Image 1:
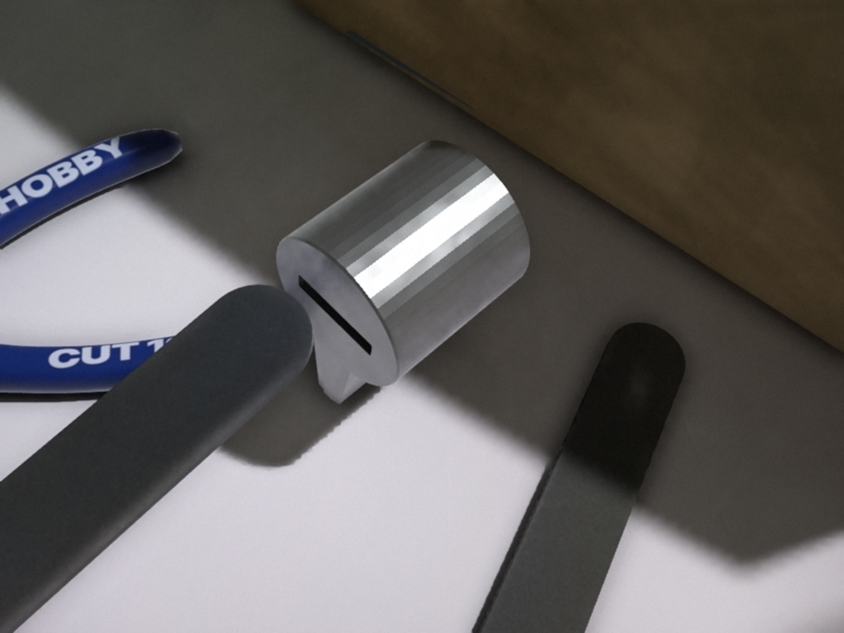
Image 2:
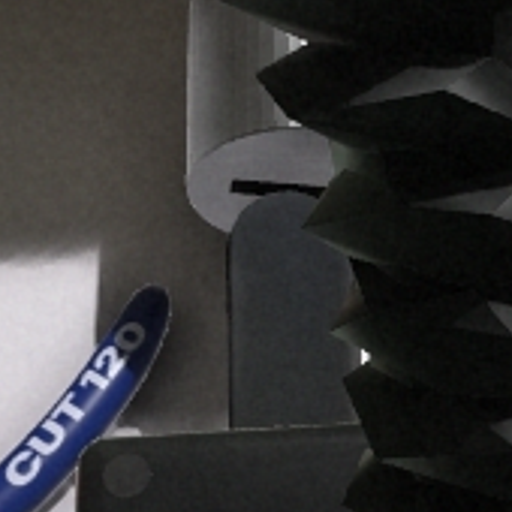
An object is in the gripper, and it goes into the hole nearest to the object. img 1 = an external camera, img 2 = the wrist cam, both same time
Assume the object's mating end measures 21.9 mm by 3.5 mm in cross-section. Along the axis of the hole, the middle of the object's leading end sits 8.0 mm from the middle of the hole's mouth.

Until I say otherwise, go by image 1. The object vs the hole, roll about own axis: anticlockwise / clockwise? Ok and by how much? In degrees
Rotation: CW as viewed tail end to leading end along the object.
clockwise, 3 deg
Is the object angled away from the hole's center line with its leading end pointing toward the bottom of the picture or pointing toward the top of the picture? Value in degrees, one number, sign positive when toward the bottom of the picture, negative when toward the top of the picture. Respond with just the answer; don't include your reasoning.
-4
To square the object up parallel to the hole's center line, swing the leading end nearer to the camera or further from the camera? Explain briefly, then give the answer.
If it were straight, the object would be seen about 70° from end-on
It's seen about 77° from end-on
Its tail end leans 77 - 70 = 7° further from the camera, so its leading end points nearer to the camera
Final answer: further
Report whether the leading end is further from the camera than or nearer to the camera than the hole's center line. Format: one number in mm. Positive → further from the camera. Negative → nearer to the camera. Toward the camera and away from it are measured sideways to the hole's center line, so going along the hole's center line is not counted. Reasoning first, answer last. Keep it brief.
Image 1: leading end at (298, 302), hole at (334, 314)
Image 2: leading end at (290, 194), hole at (293, 191)
Let g be the gap along the axis, d the offset away from image 1's camera, and s the offset downward in image 1
s ≈ -6.6 mm
In image 1 it looks 4.2 mm out along the axis: 0.93 g + 0.36 d + 0.01 s = 4.2
In image 2 it looks -0.6 mm across the axis (right is positive): -0.55 d + 0.83 s = -0.6
Solving: g = 8.0 mm, d = -8.9 mm
Final answer: -8.9
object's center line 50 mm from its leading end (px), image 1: (97, 476)
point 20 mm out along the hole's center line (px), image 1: (261, 370)
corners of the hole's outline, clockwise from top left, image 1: (298, 273), (372, 346), (370, 356), (298, 285)
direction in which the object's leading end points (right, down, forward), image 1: [0.70, -0.65, 0.31]
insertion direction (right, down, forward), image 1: [0.70, -0.57, 0.43]
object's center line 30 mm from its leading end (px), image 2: (295, 359)
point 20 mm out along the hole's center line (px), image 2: (296, 285)
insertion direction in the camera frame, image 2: [-0.08, -0.87, 0.49]
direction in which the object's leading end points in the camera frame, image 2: [-0.06, -0.93, 0.37]
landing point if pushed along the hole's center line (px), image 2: (289, 156)
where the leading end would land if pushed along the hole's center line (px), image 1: (328, 280)
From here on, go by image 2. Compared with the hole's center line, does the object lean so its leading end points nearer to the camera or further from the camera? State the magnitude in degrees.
nearer, 8 deg
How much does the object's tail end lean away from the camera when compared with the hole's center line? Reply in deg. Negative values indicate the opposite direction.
8
